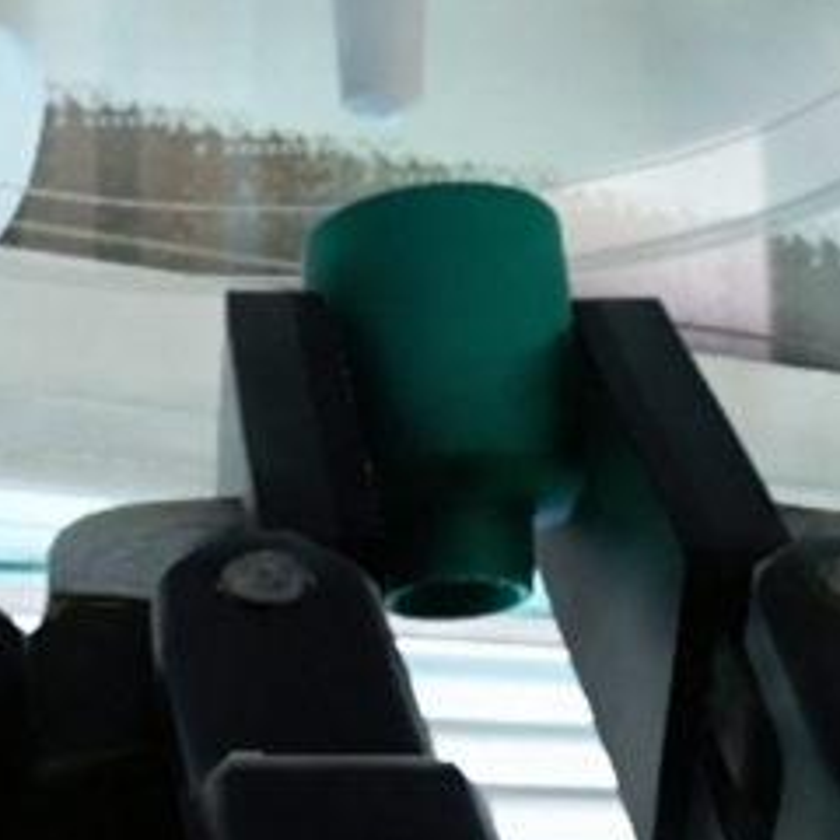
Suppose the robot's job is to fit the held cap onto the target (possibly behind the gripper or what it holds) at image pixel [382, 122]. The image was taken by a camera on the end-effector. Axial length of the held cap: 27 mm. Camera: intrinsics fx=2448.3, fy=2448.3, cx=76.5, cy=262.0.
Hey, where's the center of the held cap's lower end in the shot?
(429, 232)
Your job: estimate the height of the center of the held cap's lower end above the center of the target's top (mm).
8 mm
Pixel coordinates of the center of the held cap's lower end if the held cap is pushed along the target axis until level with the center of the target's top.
(425, 119)
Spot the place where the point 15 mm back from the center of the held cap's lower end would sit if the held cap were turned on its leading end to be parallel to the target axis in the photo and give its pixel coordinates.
(436, 441)
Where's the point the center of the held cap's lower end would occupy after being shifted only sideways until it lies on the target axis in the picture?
(385, 235)
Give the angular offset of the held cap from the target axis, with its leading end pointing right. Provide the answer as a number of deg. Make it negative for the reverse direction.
-2
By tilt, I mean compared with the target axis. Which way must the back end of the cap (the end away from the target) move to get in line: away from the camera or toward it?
Away from the camera
